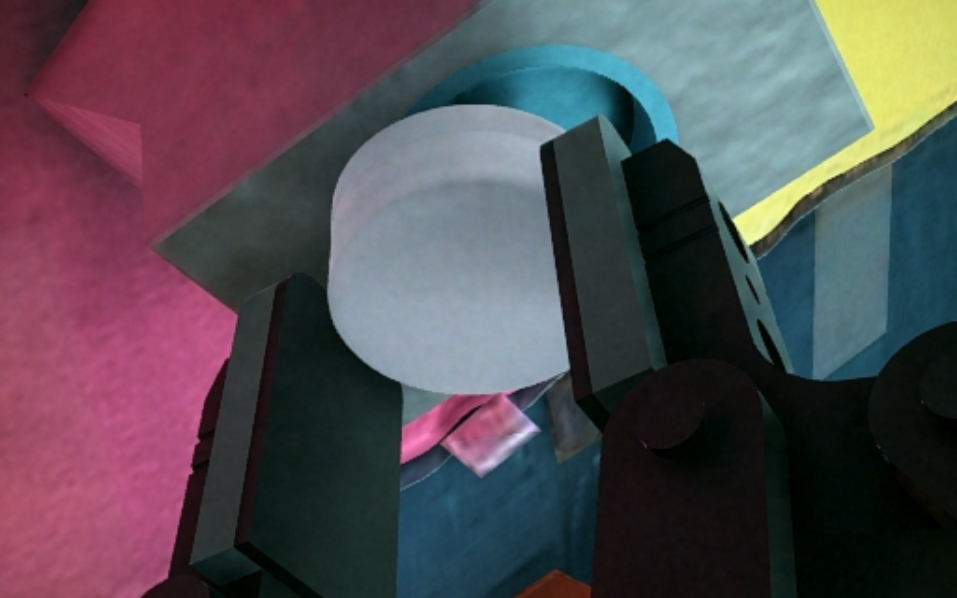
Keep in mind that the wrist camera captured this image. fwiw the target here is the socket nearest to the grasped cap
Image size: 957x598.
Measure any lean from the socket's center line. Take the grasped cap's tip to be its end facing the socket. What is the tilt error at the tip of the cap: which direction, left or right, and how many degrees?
Right, 12°
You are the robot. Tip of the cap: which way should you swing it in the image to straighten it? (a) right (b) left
b
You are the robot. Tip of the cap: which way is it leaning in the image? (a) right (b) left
a
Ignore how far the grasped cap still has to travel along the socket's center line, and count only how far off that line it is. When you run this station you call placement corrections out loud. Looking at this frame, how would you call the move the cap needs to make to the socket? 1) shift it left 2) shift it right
2
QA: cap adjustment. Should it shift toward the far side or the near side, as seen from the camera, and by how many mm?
Far side, 4.1 mm
